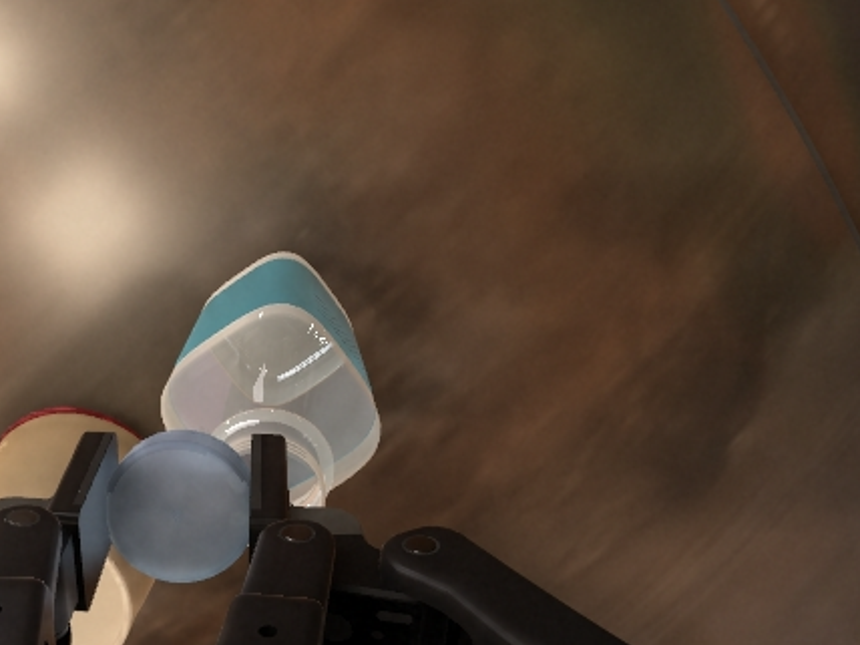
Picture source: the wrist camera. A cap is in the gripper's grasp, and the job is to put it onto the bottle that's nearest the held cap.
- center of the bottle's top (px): x=264, y=500
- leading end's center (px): x=184, y=497
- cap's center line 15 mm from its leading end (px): x=178, y=513
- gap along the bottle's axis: 5.1 mm
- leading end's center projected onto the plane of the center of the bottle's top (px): x=187, y=487

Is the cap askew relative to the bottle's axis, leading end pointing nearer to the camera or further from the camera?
further

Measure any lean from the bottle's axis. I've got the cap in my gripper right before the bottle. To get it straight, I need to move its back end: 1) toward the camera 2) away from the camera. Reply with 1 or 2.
2
